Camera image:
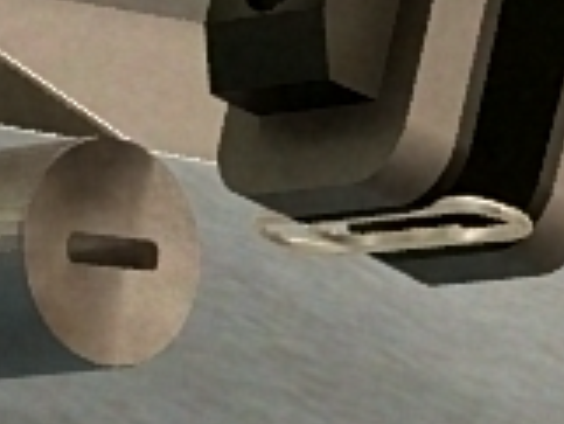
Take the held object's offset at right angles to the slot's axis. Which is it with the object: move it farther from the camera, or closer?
Move it closer to the camera, 6.0 mm.

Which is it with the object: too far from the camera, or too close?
Too far from the camera, 6.0 mm.

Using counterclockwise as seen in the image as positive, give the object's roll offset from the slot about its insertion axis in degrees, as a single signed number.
-15

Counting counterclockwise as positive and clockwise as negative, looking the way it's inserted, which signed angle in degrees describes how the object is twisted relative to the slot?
-15°
